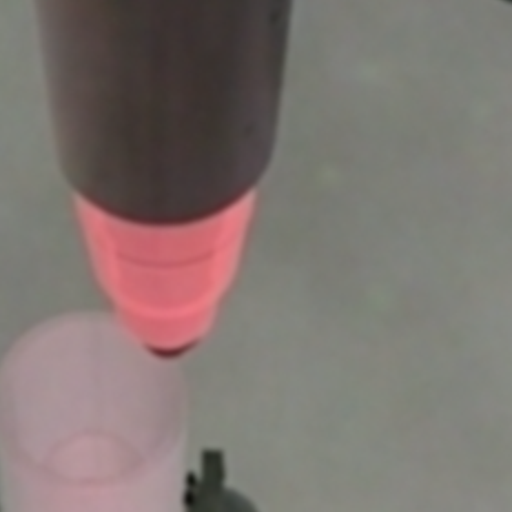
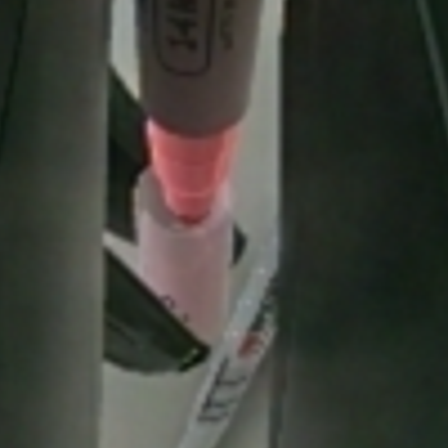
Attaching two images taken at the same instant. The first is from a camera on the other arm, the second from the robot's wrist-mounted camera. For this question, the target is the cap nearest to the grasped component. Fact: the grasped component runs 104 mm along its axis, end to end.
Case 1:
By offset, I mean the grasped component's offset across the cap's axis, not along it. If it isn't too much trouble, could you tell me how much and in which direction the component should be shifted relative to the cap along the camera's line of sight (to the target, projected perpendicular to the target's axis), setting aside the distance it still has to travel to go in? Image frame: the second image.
5.6 mm away from the camera
